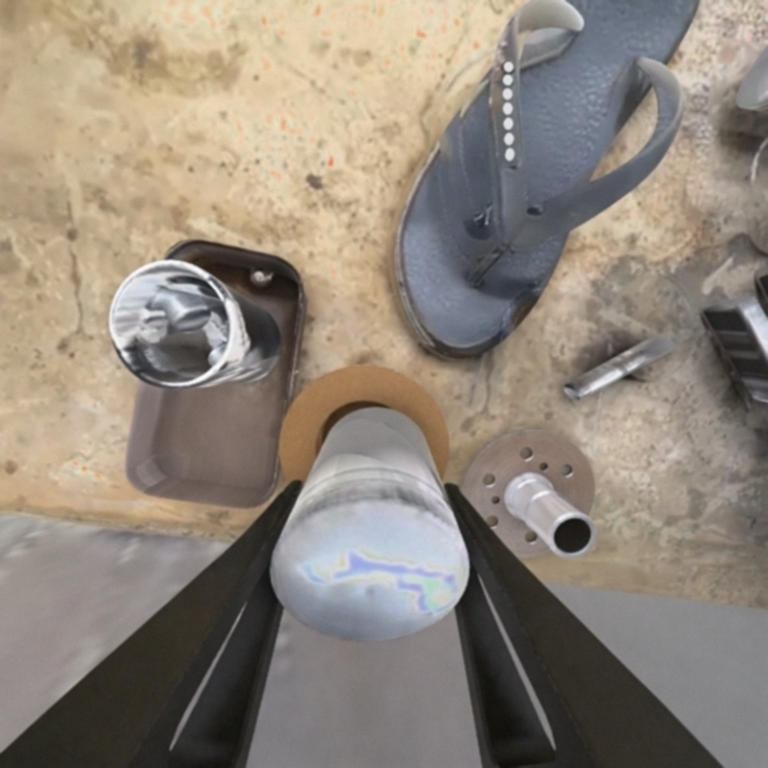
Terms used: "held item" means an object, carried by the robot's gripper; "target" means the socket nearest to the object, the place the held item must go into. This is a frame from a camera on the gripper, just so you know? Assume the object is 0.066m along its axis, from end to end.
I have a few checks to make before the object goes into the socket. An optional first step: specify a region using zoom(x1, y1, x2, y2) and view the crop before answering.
zoom(220, 350, 540, 670)
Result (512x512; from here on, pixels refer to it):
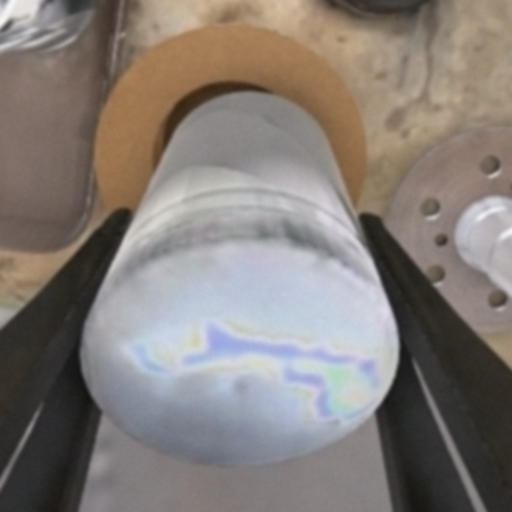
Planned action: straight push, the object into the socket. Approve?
Not yet. Swing the object's tail end 11° closer to the camera, pivoting on its leading end. Shift the object 6.7 mm left and 1.2 mm farther from the camera. Then push it straight in.
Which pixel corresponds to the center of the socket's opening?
(231, 161)
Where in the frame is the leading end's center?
(249, 170)
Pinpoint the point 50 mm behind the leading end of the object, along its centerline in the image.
(247, 310)
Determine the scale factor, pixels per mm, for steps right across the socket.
2.7
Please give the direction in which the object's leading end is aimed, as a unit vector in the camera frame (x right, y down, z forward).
[-0.02, -0.30, 0.95]
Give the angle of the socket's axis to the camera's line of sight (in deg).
22°
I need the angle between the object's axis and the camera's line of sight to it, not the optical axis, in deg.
35°
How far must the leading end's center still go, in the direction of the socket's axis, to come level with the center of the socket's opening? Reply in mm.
9.6 mm
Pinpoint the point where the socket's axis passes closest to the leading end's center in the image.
(229, 172)
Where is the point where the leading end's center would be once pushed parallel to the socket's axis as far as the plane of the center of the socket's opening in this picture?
(249, 159)
